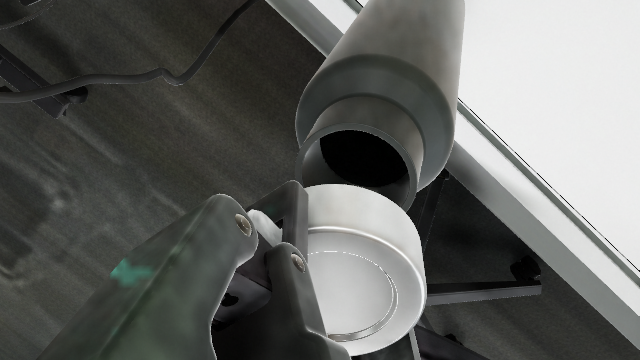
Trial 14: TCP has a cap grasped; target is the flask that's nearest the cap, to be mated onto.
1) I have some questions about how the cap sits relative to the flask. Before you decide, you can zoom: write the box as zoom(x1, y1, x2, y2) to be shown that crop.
zoom(140, 10, 470, 340)
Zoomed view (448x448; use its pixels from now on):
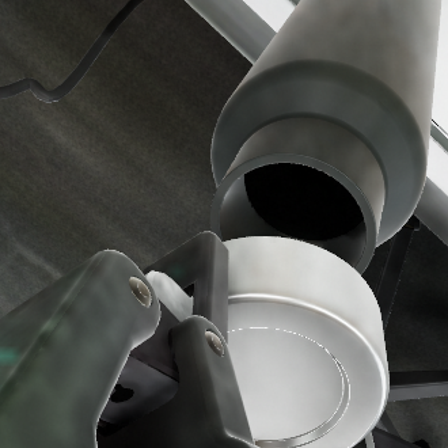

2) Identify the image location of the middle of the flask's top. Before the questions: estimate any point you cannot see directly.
[291, 230]

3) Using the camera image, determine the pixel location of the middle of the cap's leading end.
[266, 328]

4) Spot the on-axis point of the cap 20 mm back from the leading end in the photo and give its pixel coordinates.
[263, 387]

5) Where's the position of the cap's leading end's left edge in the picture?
[156, 301]

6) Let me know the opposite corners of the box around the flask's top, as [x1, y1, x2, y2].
[209, 153, 376, 299]

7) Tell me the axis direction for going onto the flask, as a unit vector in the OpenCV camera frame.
[0.24, -0.51, 0.82]

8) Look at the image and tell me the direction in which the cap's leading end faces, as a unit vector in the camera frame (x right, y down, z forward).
[0.07, -0.56, 0.83]

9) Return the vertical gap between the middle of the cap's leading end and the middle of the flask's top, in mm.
36.0 mm

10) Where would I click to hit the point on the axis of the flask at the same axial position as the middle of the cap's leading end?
[263, 305]

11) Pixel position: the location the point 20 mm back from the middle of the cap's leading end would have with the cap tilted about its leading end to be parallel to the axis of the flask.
[247, 382]

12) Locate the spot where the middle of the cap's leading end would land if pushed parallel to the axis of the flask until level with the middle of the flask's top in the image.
[294, 251]

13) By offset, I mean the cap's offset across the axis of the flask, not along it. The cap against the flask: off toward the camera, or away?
away

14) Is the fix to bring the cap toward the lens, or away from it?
Toward the lens, 6.3 mm.

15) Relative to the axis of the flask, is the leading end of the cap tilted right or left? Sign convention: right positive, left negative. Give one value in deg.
-10

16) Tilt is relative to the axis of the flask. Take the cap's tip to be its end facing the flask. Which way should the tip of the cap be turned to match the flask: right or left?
Right
